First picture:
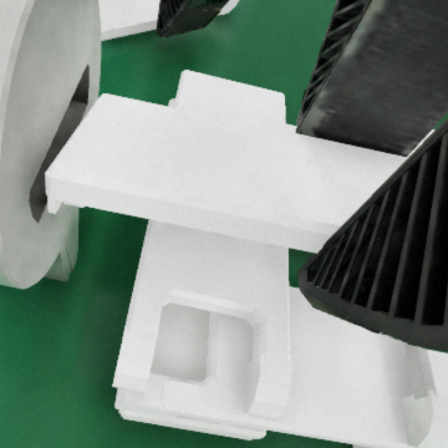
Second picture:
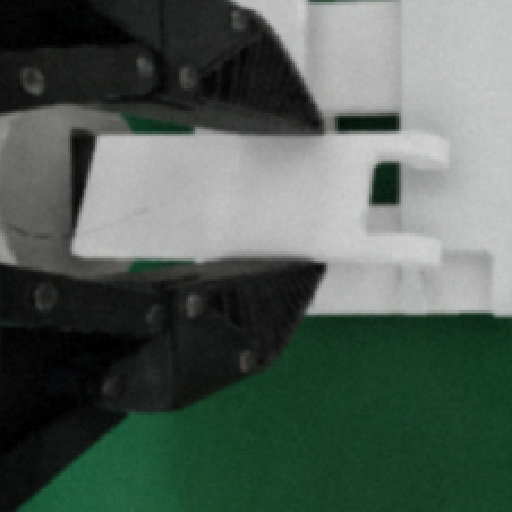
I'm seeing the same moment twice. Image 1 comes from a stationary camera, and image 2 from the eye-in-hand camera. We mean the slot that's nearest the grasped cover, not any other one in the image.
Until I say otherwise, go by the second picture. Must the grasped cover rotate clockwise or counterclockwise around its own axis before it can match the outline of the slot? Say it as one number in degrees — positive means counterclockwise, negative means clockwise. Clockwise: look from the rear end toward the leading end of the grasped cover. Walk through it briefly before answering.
Across its leading end, its midline runs from (79, 257) to (106, 139)
Matched to the slot, that would run from (94, 259) to (92, 133)
So it's rolled about 18° clockwise
Final answer: 18
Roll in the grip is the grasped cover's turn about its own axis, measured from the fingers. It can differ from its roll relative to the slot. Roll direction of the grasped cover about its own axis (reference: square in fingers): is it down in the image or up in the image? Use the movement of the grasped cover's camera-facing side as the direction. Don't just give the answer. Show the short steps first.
Across its leading end, its midline runs from (79, 257) to (106, 139)
Square in the fingers, that would run from (95, 259) to (90, 133)
So it's rolled about 20° up in the image
Final answer: up
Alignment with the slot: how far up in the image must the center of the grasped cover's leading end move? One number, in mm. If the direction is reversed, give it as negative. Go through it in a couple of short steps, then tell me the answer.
Leading end at (93, 196), slot at (85, 193)
Gap along the axis ≈ 2.7 mm
Pushed straight in, it lands at (85, 196)
Its miss has a component of 2.9 px down in the image
Scale that way ≈ 3.34 px/mm
Offset = 2.9 / 3.34 = 0.9 mm
Final answer: 0.9
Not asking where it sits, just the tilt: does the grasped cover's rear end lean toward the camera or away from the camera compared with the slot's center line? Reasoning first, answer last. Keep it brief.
If it were straight, the grasped cover would be seen about 52° from end-on
It's seen about 50° from end-on
Its rear end leans 52 - 50 = 2° toward the camera, so its leading end points away from the camera
Final answer: toward
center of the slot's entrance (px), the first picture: (64, 138)
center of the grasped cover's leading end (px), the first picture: (76, 144)
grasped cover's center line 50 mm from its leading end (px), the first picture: (318, 194)
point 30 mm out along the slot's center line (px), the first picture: (208, 172)
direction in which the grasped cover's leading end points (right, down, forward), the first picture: [-0.98, -0.20, -0.02]
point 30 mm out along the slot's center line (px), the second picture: (179, 194)
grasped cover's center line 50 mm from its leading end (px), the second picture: (249, 197)
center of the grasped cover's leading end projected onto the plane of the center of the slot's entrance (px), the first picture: (63, 141)
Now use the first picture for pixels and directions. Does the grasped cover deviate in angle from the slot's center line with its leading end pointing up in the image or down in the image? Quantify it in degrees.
down, 1°
